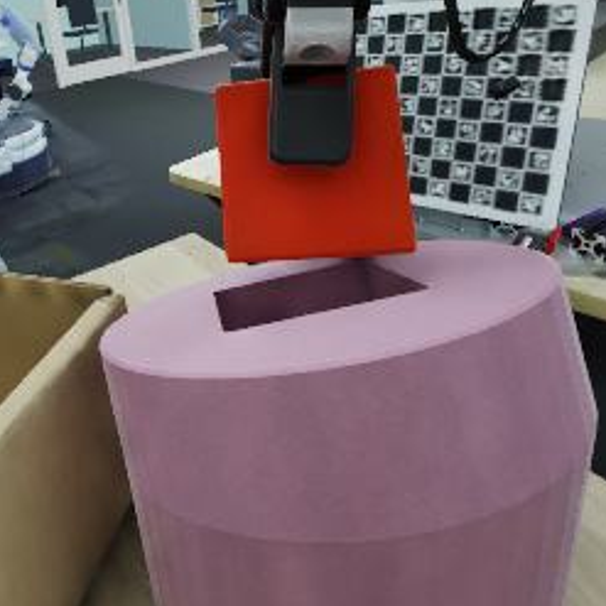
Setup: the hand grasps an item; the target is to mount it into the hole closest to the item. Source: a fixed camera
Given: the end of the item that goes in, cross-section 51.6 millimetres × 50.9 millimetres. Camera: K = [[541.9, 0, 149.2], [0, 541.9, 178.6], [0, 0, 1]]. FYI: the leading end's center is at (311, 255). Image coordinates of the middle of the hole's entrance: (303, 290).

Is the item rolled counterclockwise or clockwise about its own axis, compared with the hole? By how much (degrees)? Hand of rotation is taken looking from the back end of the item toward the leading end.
clockwise, 7°
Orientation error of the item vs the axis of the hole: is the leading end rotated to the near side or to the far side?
near side
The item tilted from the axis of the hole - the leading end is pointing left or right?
left
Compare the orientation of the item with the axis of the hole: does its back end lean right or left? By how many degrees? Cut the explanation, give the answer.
right, 8°
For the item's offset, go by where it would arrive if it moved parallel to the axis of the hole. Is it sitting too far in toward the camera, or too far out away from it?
Too far out away from it
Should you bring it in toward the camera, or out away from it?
In toward the camera
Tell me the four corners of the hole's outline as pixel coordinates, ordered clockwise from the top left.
(213, 291), (362, 258), (432, 288), (223, 333)
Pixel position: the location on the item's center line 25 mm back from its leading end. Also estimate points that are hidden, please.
(303, 178)
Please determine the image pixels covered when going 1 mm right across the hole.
3.4
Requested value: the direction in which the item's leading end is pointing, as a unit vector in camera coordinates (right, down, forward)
[0.07, 0.99, -0.12]
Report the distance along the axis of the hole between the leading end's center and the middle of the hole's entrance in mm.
7.6 mm
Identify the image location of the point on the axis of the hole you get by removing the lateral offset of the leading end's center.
(297, 265)
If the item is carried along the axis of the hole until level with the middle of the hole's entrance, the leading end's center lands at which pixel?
(317, 278)
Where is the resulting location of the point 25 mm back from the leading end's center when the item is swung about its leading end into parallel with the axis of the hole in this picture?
(292, 179)
